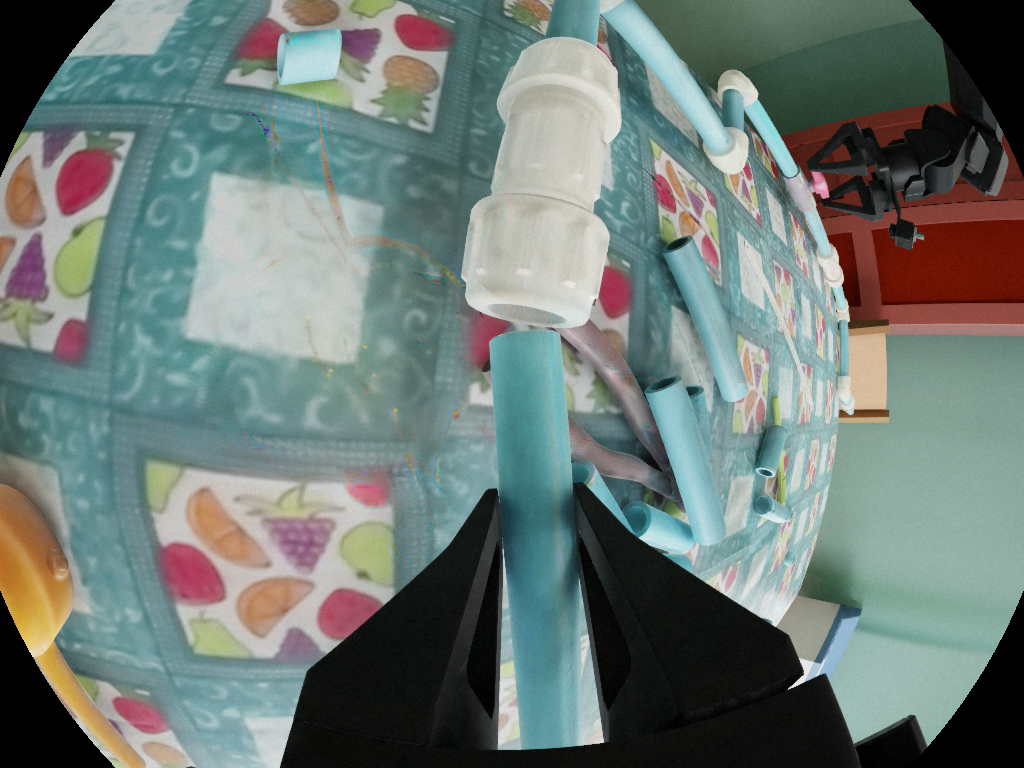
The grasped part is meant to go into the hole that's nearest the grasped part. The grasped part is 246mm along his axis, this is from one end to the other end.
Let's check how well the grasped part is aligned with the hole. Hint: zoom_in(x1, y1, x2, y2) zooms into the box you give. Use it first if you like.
zoom_in(370, 240, 730, 600)
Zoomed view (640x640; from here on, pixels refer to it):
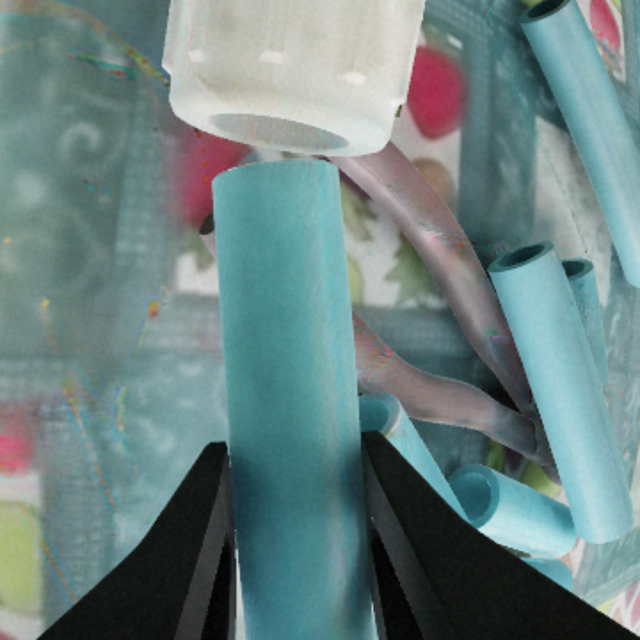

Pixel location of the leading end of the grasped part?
(274, 171)

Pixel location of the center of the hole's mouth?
(278, 133)

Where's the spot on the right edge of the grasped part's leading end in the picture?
(337, 167)

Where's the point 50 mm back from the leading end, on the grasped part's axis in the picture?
(296, 476)

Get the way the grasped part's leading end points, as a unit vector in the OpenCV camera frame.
[-0.07, -0.99, 0.13]

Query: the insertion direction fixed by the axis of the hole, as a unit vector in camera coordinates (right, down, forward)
[0.17, -0.99, 0.01]

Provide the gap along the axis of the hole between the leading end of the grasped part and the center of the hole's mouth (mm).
5.3 mm

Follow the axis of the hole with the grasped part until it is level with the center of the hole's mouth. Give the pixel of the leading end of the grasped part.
(280, 140)

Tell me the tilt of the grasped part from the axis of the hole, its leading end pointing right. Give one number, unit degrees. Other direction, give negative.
-14

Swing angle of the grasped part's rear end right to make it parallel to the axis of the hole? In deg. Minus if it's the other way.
-14

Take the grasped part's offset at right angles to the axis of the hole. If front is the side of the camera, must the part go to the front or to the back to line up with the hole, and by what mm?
To the front, 6.2 mm.

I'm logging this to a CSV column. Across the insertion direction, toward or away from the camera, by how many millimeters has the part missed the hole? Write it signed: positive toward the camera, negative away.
-6.2

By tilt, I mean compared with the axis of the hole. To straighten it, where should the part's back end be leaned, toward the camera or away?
It should be leaned away from the camera.

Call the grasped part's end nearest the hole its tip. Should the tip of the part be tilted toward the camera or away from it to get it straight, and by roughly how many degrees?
Toward the camera, 7°

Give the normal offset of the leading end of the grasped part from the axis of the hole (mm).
6.2 mm
